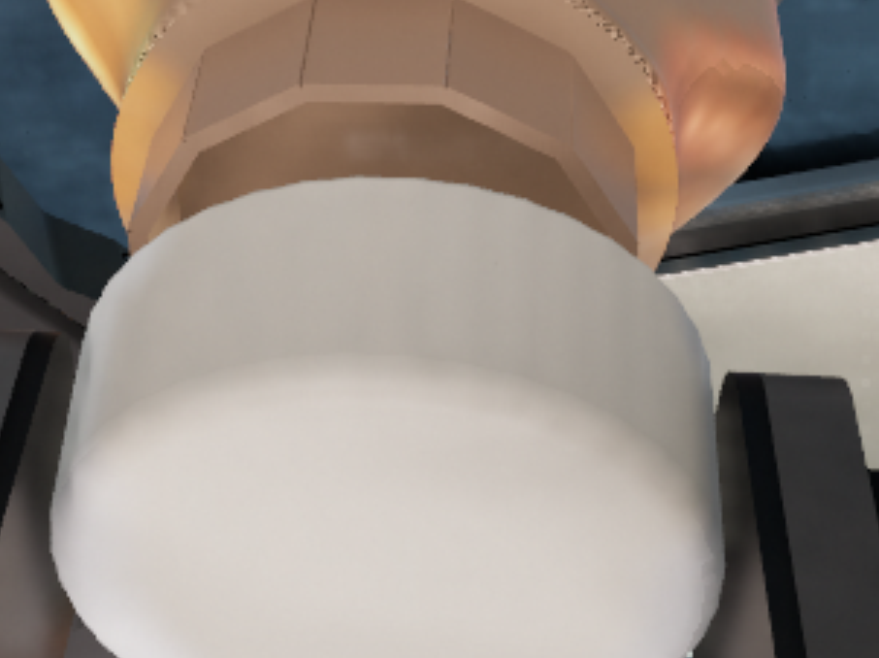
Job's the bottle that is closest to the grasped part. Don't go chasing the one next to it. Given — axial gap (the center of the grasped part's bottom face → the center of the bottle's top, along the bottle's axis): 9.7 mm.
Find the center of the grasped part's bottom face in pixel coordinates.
[396, 393]

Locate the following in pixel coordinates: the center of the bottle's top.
[382, 289]

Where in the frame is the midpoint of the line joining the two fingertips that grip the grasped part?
[384, 514]

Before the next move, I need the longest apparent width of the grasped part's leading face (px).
628 px

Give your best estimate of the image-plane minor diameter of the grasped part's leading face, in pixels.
395 px

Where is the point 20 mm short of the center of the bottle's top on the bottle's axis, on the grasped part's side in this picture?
[360, 508]

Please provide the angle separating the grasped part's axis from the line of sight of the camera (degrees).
52°

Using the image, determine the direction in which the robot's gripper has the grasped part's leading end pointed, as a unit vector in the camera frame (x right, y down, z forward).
[0.08, -0.74, 0.67]

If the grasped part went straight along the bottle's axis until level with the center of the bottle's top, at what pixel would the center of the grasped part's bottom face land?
[405, 293]

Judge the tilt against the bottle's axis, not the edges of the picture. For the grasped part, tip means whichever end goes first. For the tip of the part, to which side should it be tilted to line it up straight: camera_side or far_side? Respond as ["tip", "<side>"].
["tip", "far_side"]

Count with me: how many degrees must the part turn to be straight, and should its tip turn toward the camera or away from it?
7 degrees, away from the camera.

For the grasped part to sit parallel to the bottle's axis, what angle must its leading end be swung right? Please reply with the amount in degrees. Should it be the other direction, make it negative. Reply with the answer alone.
1

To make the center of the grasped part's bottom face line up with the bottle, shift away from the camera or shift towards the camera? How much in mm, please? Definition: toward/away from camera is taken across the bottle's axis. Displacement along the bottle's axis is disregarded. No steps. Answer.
Towards, 0.2 mm

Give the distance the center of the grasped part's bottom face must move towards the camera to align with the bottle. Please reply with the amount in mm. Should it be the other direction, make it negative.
0.2
